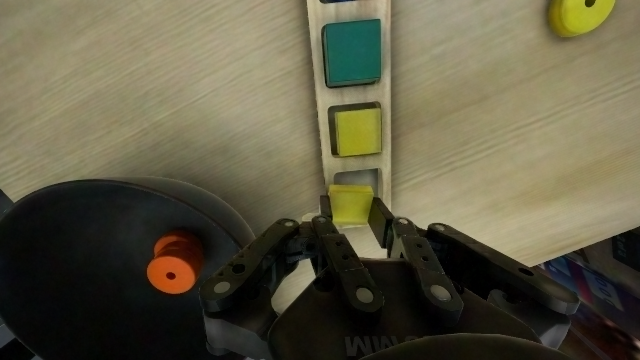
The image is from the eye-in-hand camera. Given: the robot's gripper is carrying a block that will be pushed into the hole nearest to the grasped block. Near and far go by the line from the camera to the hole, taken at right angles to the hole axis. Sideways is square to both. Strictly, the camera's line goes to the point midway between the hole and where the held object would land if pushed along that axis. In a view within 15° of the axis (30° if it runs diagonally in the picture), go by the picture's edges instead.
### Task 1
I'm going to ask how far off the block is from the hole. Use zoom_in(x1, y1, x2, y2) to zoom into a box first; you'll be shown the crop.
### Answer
zoom_in(270, 110, 410, 250)
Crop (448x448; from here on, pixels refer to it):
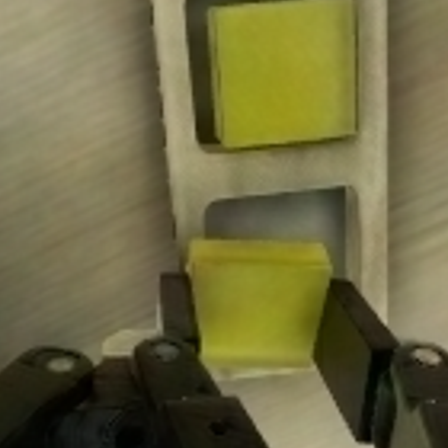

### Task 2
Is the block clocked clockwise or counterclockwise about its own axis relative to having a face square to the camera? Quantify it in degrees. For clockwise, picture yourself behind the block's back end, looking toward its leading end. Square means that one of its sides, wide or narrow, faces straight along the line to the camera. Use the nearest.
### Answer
clockwise, 16.7 degrees

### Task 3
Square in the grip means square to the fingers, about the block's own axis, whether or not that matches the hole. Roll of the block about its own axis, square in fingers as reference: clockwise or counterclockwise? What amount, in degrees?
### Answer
clockwise, 0.2 degrees

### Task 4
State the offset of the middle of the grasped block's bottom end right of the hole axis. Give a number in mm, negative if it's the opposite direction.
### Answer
-11.0

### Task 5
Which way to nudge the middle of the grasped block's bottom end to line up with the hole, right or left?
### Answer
right

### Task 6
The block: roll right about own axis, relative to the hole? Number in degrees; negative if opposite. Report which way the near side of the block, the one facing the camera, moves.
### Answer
8.9

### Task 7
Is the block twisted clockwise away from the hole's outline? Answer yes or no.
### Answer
Yes

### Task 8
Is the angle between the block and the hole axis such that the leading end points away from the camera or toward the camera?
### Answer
toward

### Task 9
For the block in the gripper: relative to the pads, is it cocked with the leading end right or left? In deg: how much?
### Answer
right, 0.4 degrees

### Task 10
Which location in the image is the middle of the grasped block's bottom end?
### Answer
(248, 292)

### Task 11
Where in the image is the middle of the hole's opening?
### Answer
(284, 266)

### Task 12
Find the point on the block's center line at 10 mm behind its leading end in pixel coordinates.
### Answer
(253, 317)

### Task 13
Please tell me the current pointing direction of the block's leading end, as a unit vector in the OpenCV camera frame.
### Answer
[-0.02, -0.53, 0.85]

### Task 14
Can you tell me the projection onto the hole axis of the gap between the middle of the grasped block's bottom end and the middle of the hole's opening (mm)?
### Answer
5.0 mm

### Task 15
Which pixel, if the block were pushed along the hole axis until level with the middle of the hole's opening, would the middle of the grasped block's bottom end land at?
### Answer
(245, 284)
